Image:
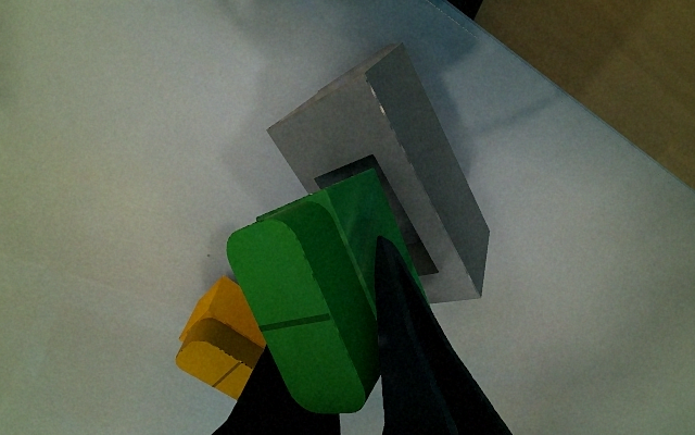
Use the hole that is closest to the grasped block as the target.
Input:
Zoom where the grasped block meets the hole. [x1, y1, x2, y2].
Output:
[140, 25, 550, 435]
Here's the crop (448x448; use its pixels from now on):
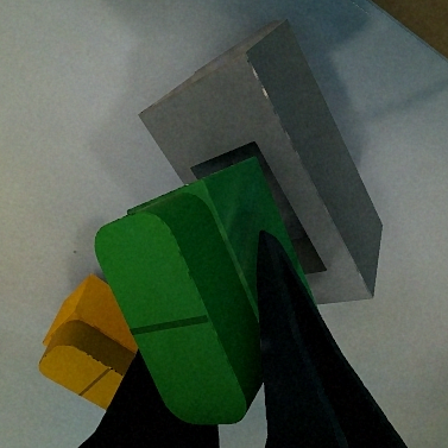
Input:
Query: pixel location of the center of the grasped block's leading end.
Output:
(252, 245)
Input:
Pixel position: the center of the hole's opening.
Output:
(259, 219)
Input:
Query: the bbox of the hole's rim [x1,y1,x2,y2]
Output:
[189, 140, 327, 281]
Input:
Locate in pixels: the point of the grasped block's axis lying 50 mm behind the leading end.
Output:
(181, 311)
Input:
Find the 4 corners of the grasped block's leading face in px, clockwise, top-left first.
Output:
(189, 183), (256, 155), (319, 312), (249, 323)
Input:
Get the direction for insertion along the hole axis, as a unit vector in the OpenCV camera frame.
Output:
[0.37, -0.56, 0.74]
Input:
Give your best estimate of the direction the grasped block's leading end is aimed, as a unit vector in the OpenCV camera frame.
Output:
[0.44, -0.28, 0.85]
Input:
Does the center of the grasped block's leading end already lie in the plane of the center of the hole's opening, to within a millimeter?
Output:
no
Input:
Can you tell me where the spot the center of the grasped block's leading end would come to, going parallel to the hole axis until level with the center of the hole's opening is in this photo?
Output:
(264, 222)
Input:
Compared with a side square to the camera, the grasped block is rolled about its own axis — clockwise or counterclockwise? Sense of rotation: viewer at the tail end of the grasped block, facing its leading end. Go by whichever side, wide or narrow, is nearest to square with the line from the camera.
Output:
clockwise
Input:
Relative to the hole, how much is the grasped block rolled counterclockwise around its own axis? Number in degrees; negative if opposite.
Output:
1
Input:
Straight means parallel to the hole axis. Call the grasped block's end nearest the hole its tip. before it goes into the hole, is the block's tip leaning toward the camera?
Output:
no
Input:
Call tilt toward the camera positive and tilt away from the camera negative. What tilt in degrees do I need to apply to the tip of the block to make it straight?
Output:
+14°
